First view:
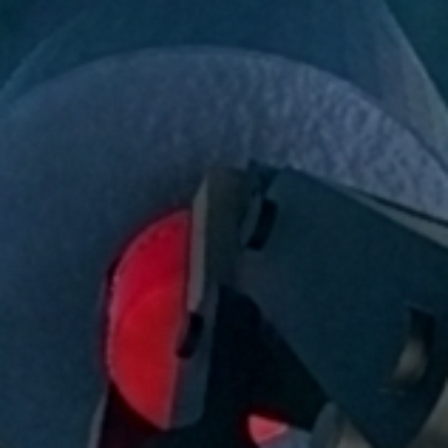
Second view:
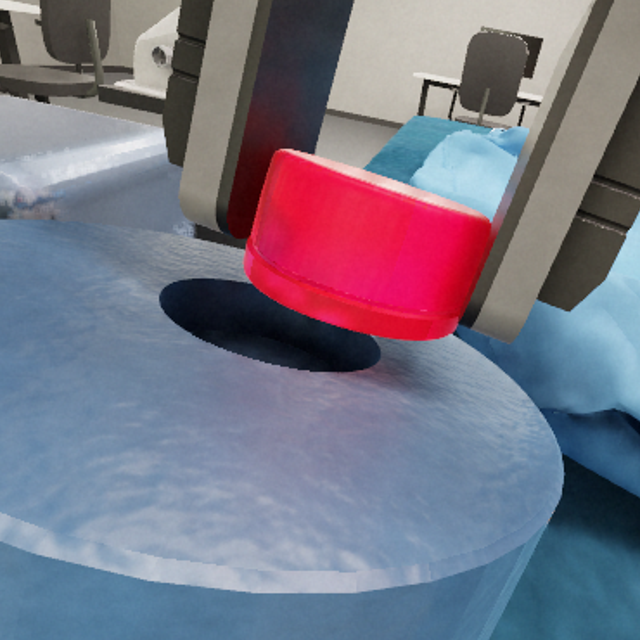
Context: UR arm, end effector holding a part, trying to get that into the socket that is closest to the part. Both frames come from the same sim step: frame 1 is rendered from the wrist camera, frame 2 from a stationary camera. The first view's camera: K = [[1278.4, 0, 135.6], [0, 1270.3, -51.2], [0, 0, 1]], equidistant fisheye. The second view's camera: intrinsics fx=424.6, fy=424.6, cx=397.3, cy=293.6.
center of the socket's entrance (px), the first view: [201, 317]
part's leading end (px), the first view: [219, 299]
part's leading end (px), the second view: [353, 289]
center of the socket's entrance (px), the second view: [279, 319]
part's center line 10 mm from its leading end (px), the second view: [374, 224]
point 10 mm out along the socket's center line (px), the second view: [298, 257]
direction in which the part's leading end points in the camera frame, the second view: [-0.32, 0.90, 0.28]
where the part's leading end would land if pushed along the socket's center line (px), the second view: [335, 341]
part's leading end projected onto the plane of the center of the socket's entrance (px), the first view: [224, 270]

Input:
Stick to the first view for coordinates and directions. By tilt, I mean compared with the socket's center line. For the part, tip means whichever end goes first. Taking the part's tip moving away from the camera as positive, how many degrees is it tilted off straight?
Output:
-2°

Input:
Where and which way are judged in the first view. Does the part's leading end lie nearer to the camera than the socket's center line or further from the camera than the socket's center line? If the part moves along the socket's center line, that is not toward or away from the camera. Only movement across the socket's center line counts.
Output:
nearer

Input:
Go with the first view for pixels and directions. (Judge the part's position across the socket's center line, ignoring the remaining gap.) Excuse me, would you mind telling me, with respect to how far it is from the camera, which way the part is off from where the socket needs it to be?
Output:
Too near the camera

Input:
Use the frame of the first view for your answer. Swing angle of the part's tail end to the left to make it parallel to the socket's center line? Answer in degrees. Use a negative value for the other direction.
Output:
5
